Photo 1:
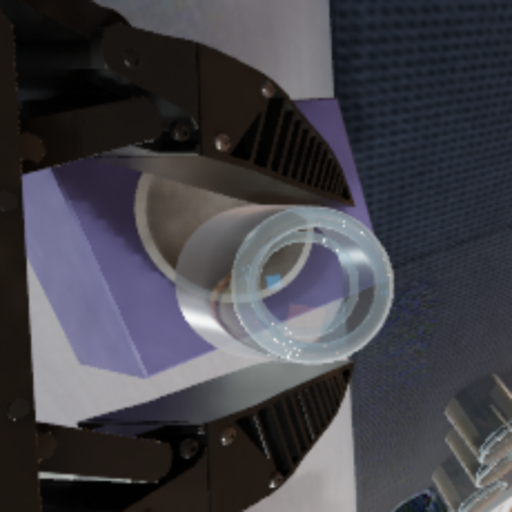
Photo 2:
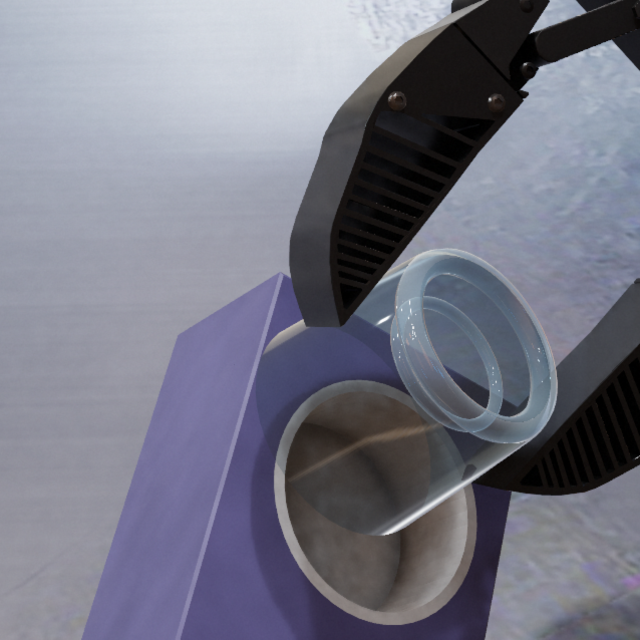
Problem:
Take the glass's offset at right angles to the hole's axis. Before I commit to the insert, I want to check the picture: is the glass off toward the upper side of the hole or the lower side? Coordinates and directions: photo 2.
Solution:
It's off toward the upper side in the picture.
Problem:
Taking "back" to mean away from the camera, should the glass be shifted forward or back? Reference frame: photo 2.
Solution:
back
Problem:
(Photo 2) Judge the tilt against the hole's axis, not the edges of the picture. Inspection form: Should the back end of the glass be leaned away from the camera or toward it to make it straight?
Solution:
The back end should be leaned 11° toward the camera.
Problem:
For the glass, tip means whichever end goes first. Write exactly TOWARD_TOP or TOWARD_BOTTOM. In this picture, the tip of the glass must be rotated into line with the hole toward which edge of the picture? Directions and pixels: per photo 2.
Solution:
TOWARD_TOP
